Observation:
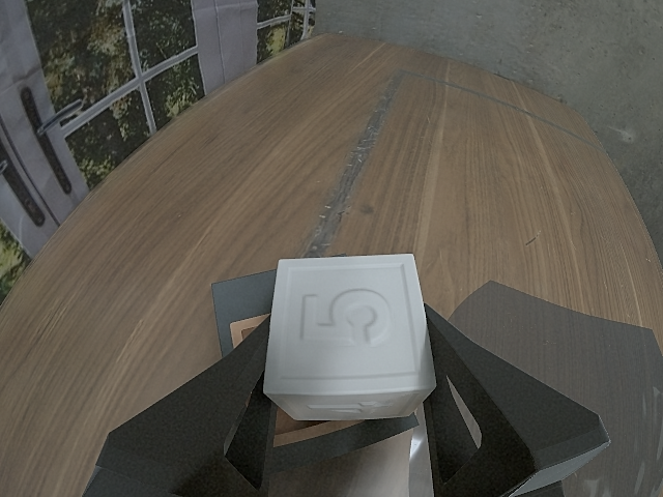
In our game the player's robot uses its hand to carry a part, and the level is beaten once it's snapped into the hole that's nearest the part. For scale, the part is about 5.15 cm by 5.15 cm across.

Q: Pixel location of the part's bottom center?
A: (350, 367)
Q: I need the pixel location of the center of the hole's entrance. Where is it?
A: (308, 367)
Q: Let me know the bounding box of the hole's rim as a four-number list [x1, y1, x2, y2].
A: [240, 303, 383, 438]
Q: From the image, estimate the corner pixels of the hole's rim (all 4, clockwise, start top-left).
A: (240, 329), (343, 303), (383, 403), (266, 438)
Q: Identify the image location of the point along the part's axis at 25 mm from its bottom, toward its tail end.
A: (349, 347)
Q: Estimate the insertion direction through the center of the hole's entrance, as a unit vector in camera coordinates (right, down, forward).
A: [-0.06, 0.61, 0.79]
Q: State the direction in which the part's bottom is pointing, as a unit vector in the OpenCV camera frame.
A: [0.07, 0.65, 0.75]
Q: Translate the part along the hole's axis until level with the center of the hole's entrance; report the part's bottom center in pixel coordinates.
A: (348, 372)
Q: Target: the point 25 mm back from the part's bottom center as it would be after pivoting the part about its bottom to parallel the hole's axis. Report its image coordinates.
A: (358, 350)
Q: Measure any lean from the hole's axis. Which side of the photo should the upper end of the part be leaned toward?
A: The right.
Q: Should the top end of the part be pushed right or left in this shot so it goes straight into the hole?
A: Right.
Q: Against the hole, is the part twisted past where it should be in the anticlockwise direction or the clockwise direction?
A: clockwise
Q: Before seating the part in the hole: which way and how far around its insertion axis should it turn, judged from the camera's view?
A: counterclockwise 18°
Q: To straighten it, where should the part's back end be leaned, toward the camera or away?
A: It should be leaned toward the camera.
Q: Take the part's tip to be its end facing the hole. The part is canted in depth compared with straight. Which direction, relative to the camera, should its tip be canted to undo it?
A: Away from the camera
